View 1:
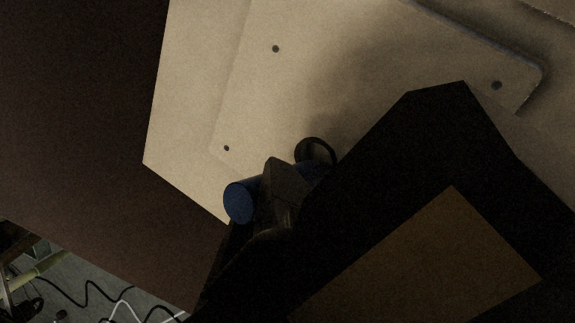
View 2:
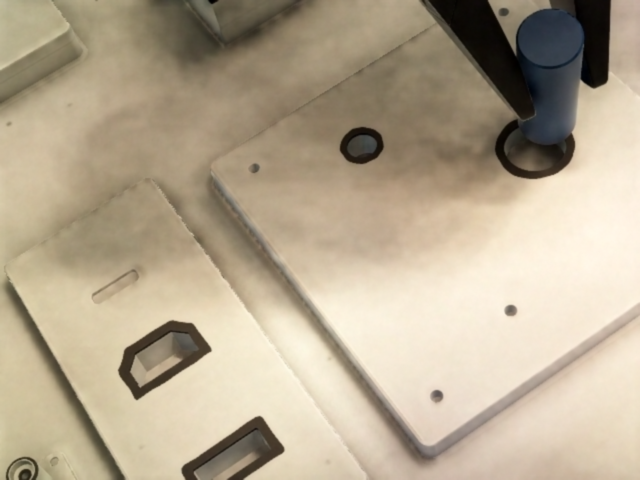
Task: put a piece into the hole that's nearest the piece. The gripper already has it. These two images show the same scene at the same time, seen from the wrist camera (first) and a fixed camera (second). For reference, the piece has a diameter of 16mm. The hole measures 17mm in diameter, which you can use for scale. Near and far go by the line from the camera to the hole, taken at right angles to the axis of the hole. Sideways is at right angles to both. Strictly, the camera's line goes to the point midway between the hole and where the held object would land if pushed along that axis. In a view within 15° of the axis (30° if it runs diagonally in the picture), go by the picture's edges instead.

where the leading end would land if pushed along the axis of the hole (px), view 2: [547, 128]
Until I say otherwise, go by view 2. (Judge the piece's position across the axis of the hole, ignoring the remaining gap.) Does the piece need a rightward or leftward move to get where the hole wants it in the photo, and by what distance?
Leftward, 3.4 mm
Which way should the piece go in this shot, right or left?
It should go left.
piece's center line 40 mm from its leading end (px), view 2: [549, 54]
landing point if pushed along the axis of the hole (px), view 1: [315, 173]
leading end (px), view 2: [546, 118]
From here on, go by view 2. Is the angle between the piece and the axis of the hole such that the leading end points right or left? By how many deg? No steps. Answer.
left, 1 deg
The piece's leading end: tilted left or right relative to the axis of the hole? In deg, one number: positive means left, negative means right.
1
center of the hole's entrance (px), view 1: [315, 159]
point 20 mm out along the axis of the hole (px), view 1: [294, 178]
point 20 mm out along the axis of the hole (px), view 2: [533, 101]
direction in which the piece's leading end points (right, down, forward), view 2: [0.17, 0.30, 0.94]
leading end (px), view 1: [310, 177]
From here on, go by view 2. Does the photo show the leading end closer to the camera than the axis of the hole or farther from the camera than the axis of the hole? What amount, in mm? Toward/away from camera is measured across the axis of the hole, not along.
farther, 6.0 mm
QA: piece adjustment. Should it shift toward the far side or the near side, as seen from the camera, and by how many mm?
Near side, 6.0 mm
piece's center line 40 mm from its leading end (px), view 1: [253, 197]
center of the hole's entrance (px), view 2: [535, 145]
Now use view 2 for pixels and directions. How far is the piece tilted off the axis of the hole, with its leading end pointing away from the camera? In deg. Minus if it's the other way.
14
